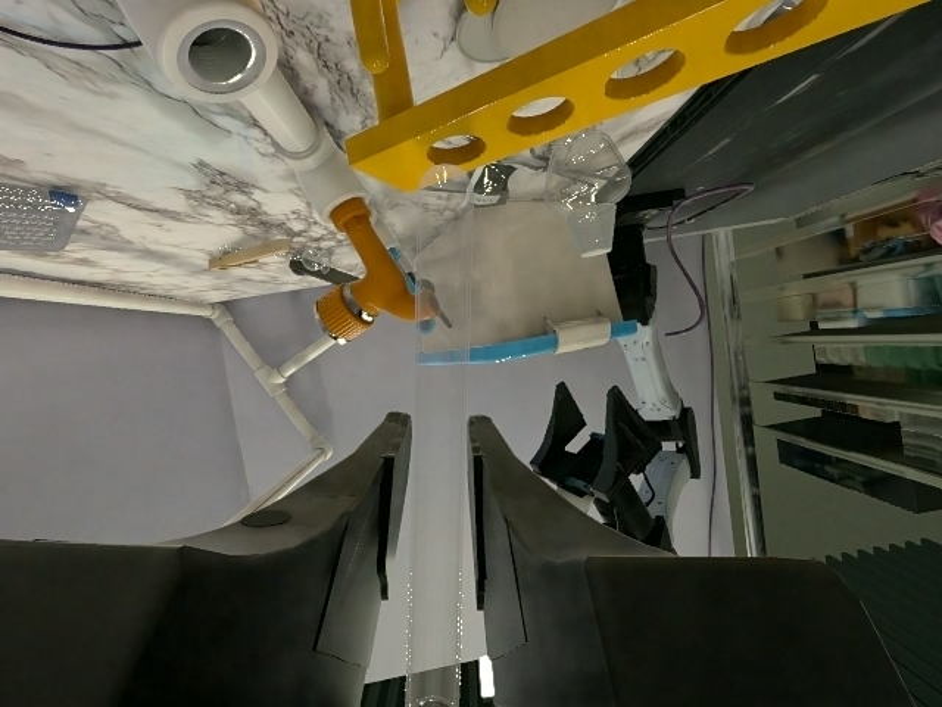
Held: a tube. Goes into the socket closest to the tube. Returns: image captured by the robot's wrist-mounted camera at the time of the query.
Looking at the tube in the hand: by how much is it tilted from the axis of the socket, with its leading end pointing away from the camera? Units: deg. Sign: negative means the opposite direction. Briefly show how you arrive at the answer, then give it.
If it were straight, the tube would be seen about 67° from end-on
It's seen about 67° from end-on
Its rear end leans 67 - 67 = 0°
Answer: 0
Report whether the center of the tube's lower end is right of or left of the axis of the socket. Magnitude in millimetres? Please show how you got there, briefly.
Leading end at [446, 166], socket at [456, 151]
Gap along the axis ≈ 7.7 mm
Pushed straight in, it lands at [443, 144]
Its miss has a component of 12.0 px left
Scale that way ≈ 2.79 px/mm
Offset = 12.0 / 2.79 = 4.3 mm
Answer: Left, 4.3 mm
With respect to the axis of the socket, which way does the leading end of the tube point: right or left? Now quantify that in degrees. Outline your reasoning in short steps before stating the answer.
Leading end at [446, 166]
50 mm back along its center line: [443, 309]
If it were straight, that would be at [469, 307]
The difference has a component of 26.5 px left
At about 2.81 px/mm, that's 26.5 / 2.81 = 9.4 mm
Its rear end leans asin(9.4 / 50) = 11° that way, so its leading end points right
Answer: Right, 11°
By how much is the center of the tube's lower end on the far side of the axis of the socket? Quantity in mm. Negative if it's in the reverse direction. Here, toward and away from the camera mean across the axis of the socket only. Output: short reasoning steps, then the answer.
Leading end at [446, 166], socket at [456, 151]
Gap along the axis ≈ 7.7 mm
Pushed straight in, it lands at [443, 144]
Its miss has a component of 9.3 px closer to the camera
Scale that way ≈ 1.33 px/mm
Offset = 9.3 / 1.33 = 7.0 mm
Answer: -7.0
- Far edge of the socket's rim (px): [458, 164]
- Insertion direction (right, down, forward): [-0.16, -0.99, -0.03]
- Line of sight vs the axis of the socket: 65°
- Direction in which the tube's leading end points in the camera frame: [0.03, -1.00, -0.03]
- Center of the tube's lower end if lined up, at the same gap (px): [459, 172]
